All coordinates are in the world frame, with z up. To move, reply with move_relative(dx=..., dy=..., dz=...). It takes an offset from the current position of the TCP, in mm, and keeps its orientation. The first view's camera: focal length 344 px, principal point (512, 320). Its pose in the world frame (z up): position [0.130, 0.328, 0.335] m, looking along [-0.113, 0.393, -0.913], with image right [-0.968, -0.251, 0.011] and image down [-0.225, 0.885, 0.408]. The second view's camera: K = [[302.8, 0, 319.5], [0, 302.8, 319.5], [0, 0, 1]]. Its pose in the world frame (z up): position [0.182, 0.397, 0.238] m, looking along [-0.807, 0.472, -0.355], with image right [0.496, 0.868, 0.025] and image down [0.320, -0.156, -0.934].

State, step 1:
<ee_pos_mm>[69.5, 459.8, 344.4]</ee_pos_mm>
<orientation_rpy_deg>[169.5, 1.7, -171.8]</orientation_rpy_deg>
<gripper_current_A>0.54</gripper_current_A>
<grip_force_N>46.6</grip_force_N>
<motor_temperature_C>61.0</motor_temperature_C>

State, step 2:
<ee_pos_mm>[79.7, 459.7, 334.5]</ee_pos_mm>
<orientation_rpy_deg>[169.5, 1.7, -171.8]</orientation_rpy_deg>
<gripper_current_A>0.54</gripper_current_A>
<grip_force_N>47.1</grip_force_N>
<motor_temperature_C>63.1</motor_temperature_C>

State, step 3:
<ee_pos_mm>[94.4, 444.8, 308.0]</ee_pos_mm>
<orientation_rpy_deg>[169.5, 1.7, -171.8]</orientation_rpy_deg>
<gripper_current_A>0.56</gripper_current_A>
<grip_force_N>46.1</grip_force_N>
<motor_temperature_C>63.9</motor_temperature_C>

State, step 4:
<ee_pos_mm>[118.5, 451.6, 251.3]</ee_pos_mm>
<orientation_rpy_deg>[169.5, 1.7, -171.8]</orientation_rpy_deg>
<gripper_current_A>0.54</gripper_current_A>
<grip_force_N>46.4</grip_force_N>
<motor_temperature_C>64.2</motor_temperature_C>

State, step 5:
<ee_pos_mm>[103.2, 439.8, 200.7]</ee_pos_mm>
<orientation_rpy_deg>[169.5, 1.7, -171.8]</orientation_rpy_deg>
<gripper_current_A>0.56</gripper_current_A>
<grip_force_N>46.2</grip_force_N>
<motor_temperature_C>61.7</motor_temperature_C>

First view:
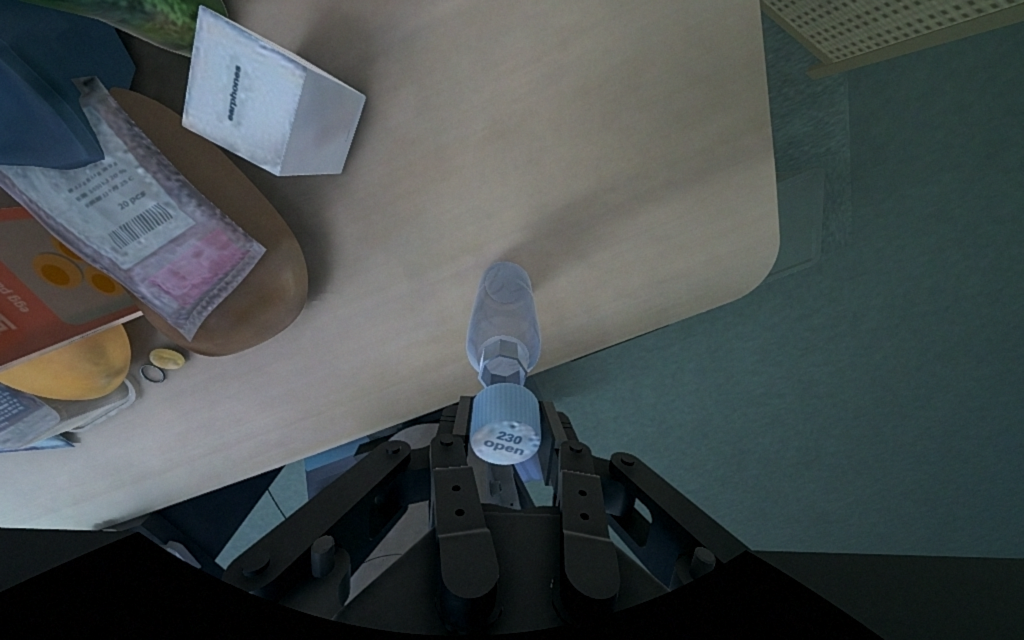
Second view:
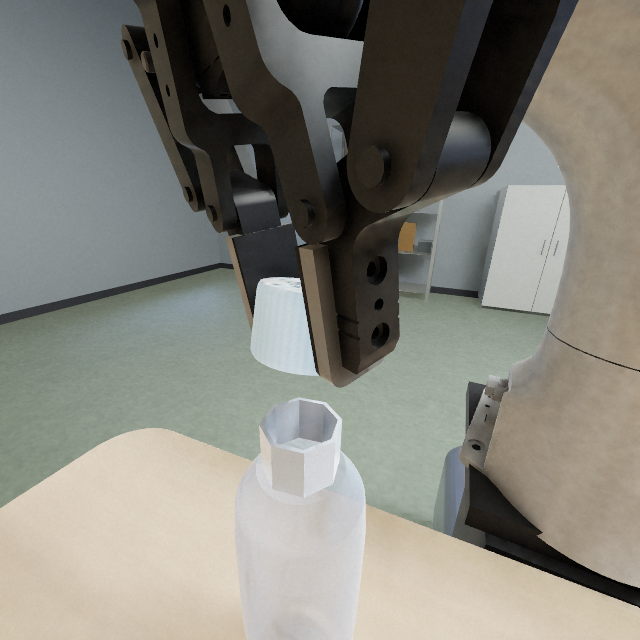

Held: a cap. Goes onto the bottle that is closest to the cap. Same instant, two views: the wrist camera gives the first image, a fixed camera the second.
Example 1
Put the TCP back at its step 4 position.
move_relative(dx=15.3, dy=11.8, dz=50.6)
